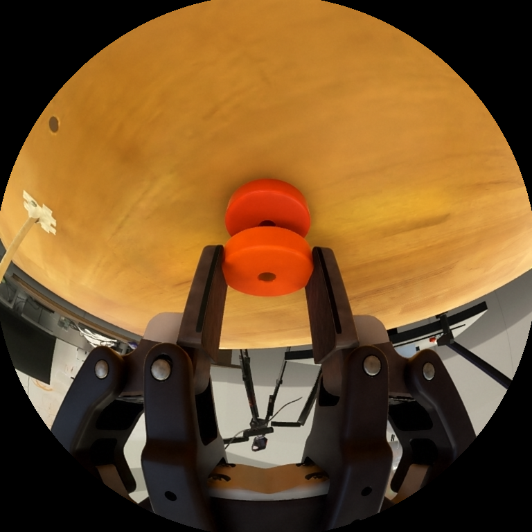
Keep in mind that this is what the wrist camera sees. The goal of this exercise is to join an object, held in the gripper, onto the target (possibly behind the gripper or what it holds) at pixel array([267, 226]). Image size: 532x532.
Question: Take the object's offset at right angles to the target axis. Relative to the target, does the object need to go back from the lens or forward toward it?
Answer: Forward toward the lens, 6.7 mm.

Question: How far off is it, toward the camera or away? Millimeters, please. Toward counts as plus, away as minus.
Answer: -6.7 mm

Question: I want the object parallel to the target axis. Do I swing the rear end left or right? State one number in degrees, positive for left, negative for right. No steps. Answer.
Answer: +1.2

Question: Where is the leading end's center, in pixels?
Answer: (267,257)

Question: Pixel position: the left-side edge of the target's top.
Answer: (224,226)

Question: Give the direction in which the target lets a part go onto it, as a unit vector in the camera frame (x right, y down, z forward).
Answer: [0.03, -0.83, 0.55]

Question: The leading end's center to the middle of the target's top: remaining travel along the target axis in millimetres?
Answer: 11.0 mm

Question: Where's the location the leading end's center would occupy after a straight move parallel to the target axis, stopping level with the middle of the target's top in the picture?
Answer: (267,237)

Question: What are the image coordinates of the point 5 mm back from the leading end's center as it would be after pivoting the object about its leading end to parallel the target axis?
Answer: (266,267)
